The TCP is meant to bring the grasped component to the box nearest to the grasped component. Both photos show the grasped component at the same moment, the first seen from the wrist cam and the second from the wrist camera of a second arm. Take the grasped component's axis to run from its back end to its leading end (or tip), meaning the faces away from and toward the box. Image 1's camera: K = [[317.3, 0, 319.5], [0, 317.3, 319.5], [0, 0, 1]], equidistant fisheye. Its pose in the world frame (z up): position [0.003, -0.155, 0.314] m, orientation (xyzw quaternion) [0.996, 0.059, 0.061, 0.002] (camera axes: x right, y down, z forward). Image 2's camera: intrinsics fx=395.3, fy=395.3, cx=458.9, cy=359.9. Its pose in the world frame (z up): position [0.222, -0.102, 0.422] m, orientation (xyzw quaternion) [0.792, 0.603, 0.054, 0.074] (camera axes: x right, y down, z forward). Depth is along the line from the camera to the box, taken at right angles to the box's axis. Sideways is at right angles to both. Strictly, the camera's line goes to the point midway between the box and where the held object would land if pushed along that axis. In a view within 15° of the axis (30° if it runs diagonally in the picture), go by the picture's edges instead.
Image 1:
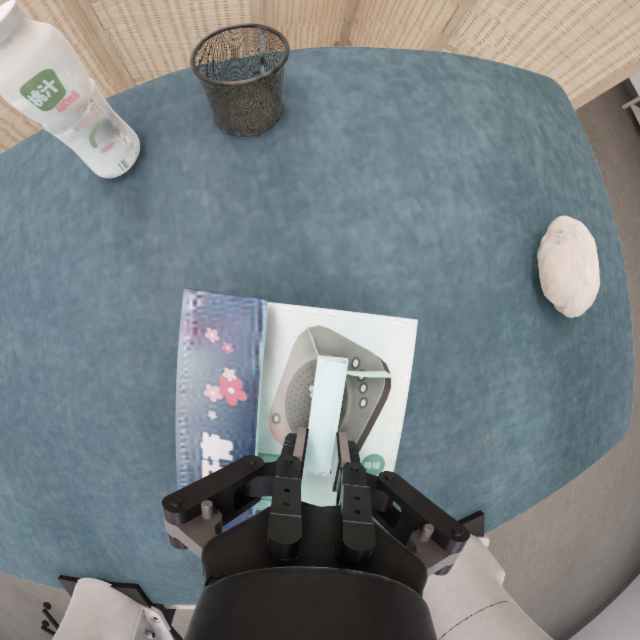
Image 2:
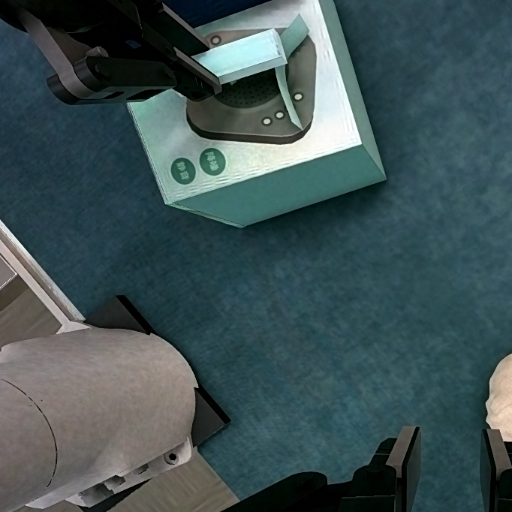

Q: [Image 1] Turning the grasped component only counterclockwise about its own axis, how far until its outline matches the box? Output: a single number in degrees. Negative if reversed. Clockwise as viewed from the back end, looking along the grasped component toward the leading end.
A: 1
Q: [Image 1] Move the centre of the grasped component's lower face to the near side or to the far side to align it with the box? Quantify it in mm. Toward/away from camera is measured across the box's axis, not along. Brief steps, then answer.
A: Image 1: leading end at (324, 417), box at (332, 423)
Image 2: leading end at (229, 67), box at (236, 98)
Let g be the gap along the axis, d the offset away from image 1's camera, and s the offset to the right in image 1
s ≈ -3.1 mm
In image 1 it looks -5.8 mm out along the axis: 0.36 g + 0.93 d + 0.02 s = -5.8
In image 2 it looks 11.8 mm out along the axis: 0.56 g + 0.07 d - 0.83 s = 11.8
Solving: g = 18.1 mm, d = -13.2 mm
So: 13.2 mm to the far side
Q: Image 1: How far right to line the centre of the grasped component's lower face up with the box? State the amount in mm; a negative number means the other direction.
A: 3.1
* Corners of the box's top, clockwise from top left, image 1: (266, 300), (418, 319), (384, 514), (248, 510)
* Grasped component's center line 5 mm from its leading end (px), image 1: (324, 419)
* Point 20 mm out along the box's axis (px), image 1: (337, 433)
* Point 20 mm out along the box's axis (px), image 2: (219, 85)
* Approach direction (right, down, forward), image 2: [0.00, -0.18, 0.98]
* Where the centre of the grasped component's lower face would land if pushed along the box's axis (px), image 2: (244, 81)
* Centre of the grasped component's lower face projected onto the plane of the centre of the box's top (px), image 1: (320, 409)
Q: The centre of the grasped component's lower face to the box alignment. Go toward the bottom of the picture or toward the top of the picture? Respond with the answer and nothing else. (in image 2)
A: Down
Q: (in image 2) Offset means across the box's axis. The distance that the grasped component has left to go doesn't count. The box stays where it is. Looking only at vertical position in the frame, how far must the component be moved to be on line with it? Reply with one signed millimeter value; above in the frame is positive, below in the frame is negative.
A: -13.4 mm
